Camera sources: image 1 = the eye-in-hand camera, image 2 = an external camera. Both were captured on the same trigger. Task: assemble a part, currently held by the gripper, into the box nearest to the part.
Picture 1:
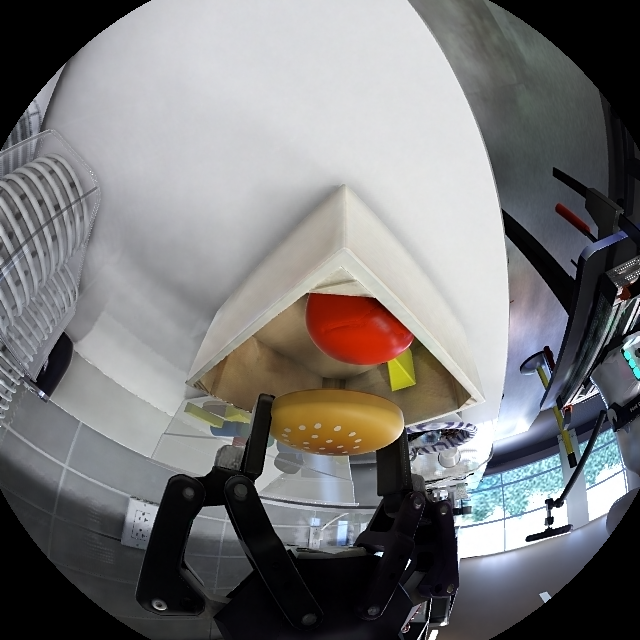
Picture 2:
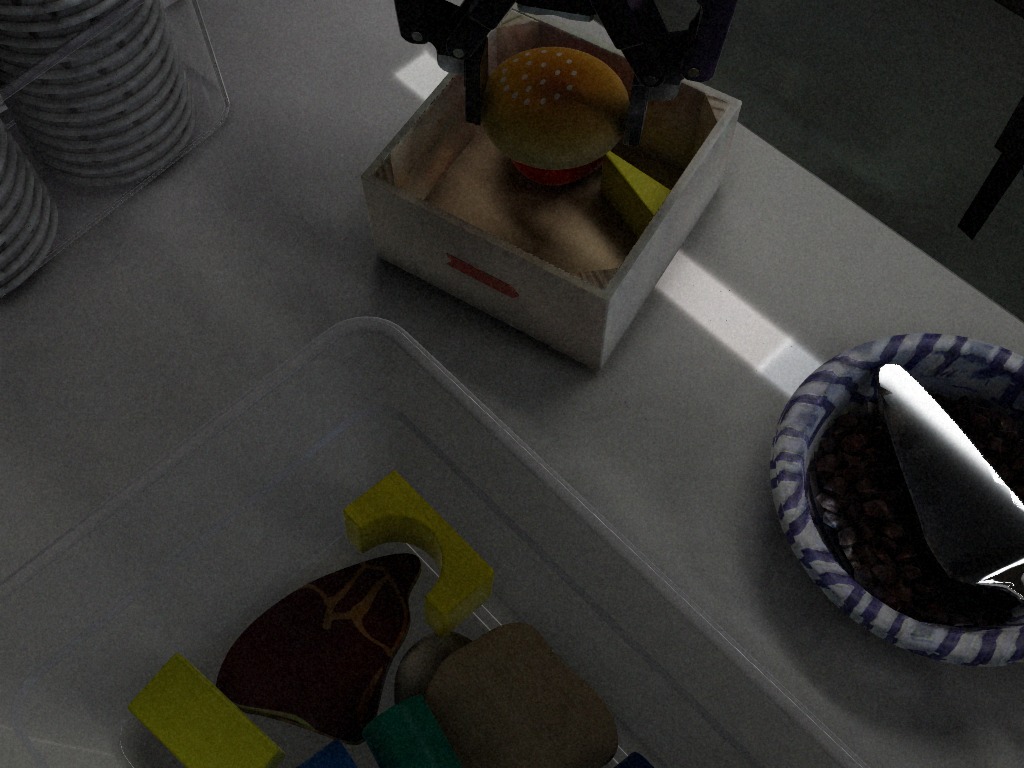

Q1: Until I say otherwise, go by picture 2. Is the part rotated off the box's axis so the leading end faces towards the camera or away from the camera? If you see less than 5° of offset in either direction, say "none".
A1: none
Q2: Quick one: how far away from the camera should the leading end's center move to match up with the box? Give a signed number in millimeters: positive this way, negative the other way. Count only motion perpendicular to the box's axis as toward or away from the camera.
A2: -5
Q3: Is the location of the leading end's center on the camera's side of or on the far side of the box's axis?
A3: Far side
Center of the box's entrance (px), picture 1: (333, 402)
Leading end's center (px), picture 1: (334, 417)
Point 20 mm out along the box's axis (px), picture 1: (330, 437)
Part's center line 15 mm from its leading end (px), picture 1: (332, 445)
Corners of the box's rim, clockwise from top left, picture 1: (191, 384), (341, 265), (478, 402), (330, 442)
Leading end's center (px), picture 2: (554, 114)
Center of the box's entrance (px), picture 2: (554, 138)
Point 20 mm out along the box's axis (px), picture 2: (555, 109)
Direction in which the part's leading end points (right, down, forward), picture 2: [0.00, 0.49, 0.87]
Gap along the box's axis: 11 mm
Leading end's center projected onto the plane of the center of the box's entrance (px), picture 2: (553, 129)
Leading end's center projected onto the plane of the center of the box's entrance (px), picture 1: (335, 398)
